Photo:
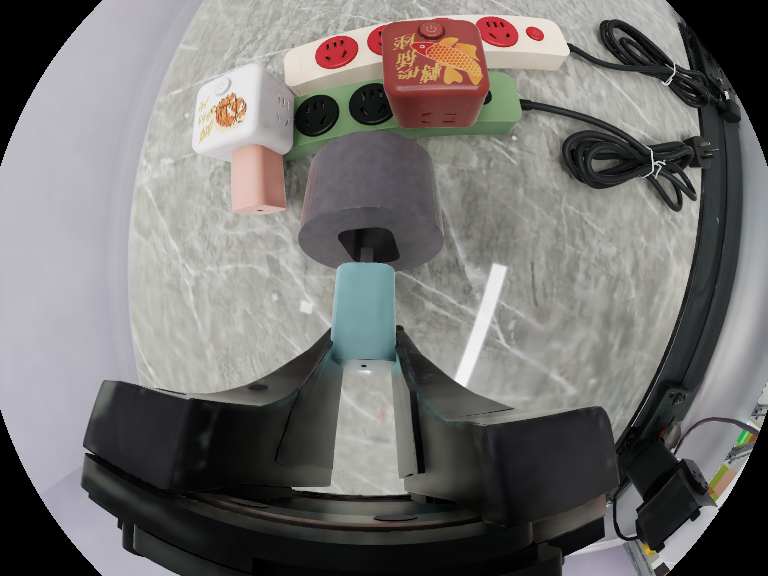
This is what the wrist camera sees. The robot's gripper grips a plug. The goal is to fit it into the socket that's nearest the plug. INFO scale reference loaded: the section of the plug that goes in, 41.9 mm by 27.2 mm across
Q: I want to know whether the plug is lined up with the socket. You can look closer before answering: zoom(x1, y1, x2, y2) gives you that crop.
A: zoom(250, 160, 490, 400)
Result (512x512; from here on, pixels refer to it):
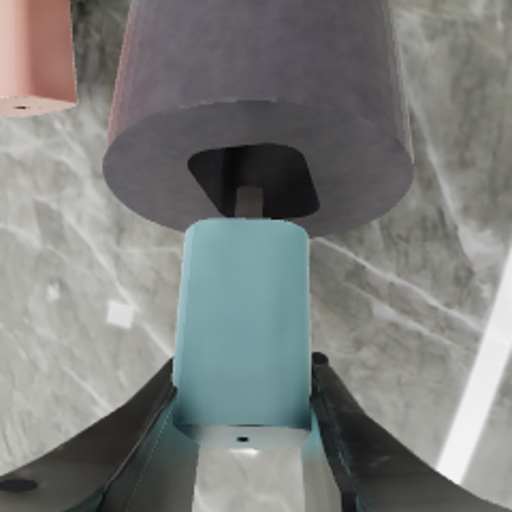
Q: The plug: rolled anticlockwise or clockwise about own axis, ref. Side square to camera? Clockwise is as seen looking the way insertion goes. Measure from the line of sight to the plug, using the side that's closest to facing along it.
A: anticlockwise
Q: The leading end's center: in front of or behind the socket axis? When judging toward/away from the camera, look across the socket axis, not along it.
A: in front
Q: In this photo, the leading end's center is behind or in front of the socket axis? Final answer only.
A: in front
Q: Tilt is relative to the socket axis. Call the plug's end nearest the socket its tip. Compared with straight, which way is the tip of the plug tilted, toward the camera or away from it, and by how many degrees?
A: Away from the camera, 5°
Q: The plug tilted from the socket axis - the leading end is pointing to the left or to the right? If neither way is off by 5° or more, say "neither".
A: neither
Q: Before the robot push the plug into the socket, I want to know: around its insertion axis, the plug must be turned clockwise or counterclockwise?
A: Counterclockwise
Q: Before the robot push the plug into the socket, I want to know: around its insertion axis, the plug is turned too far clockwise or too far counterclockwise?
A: Too far clockwise
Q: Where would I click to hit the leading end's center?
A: (250, 200)
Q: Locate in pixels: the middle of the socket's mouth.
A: (257, 187)
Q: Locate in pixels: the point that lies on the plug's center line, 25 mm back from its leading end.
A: (246, 294)
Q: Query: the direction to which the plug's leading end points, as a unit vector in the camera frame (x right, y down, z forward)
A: [0.01, -0.92, 0.39]
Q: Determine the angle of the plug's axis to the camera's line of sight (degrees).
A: 60
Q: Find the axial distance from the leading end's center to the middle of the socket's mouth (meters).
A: 0.0065
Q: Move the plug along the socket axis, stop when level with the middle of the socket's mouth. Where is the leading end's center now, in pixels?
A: (251, 177)
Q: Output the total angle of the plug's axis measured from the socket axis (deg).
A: 5
